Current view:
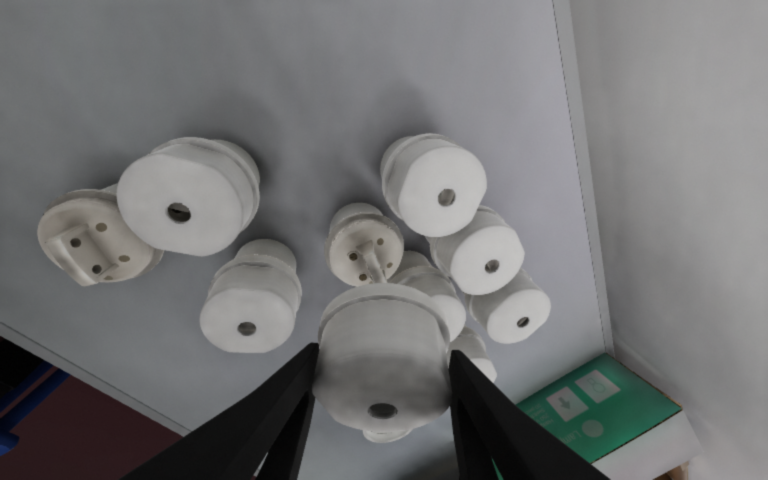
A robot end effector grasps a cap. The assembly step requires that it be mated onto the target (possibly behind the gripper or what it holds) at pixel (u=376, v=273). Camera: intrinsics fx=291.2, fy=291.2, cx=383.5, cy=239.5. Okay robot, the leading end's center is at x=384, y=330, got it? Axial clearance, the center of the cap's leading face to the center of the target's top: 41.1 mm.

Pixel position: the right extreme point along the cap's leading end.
x=447, y=322
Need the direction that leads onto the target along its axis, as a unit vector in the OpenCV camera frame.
[-0.20, -0.44, 0.88]
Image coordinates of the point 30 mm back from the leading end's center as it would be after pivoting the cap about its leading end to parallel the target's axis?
x=403, y=399
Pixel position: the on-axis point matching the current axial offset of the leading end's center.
x=394, y=329
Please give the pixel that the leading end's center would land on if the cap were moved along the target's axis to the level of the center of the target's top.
x=368, y=274
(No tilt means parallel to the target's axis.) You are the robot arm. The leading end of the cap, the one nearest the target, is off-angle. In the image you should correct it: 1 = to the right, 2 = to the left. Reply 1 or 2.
2
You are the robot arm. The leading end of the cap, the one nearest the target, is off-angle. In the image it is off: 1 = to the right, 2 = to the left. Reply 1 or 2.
1
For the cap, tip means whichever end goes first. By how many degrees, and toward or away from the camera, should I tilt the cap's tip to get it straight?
3.1 degrees, away from the camera.
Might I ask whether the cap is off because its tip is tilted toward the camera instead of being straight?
Yes
